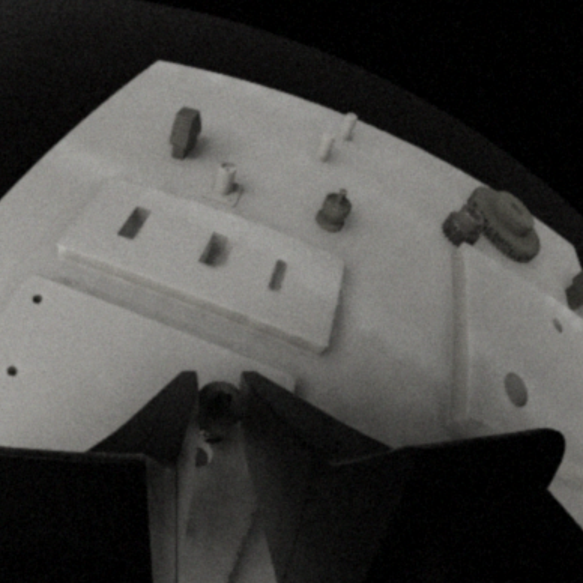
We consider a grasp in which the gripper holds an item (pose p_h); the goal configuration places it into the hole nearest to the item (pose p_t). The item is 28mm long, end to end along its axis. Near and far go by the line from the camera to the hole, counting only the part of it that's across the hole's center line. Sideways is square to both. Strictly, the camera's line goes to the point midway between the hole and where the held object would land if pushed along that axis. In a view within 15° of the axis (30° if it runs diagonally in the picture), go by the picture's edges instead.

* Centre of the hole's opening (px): (197, 453)
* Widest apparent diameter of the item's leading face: 26 px
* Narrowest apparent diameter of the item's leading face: 24 px
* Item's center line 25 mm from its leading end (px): (219, 407)
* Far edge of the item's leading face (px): (217, 421)
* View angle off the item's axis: 16 degrees

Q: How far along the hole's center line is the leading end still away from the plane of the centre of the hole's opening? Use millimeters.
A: Hard to tell when looking along the axis: about 0 to 3 mm. A look from the side would settle it.
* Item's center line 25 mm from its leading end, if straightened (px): (224, 407)
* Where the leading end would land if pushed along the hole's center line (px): (211, 433)

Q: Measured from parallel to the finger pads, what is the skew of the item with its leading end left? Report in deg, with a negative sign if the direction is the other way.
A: 0

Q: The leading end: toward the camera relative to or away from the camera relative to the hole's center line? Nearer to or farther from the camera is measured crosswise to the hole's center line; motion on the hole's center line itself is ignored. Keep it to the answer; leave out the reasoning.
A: Away

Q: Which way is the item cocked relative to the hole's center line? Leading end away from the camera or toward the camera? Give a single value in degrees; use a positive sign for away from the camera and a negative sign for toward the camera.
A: 2
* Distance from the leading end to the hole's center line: 8.2 mm
